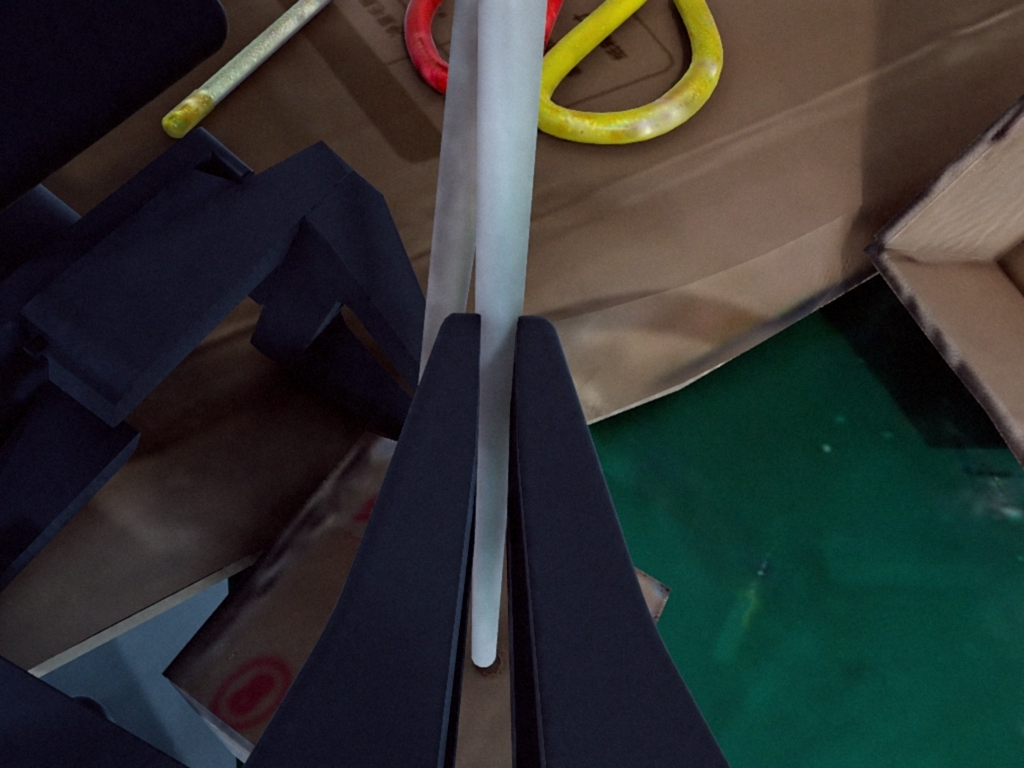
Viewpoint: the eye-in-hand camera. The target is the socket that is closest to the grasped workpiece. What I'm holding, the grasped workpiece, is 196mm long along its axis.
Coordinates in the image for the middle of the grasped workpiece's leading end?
(483, 656)
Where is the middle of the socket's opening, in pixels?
(489, 662)
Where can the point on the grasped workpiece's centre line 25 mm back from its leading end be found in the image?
(485, 609)
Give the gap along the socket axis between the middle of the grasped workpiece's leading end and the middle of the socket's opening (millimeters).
4.9
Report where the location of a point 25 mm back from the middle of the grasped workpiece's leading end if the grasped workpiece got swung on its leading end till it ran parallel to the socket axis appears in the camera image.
(493, 616)
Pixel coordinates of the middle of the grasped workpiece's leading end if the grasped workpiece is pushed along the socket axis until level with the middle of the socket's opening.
(481, 662)
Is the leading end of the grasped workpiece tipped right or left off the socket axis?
right
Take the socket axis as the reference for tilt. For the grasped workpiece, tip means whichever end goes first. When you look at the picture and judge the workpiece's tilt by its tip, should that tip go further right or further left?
The tip should go further left.
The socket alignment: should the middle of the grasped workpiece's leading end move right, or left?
right
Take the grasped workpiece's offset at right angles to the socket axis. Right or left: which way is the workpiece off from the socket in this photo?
It's off to the left.
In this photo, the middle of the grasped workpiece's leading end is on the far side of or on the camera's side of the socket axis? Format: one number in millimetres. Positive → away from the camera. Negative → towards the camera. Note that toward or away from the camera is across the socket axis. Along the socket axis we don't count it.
-0.4
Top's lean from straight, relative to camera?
2° away from the camera.
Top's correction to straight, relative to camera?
2° toward the camera.
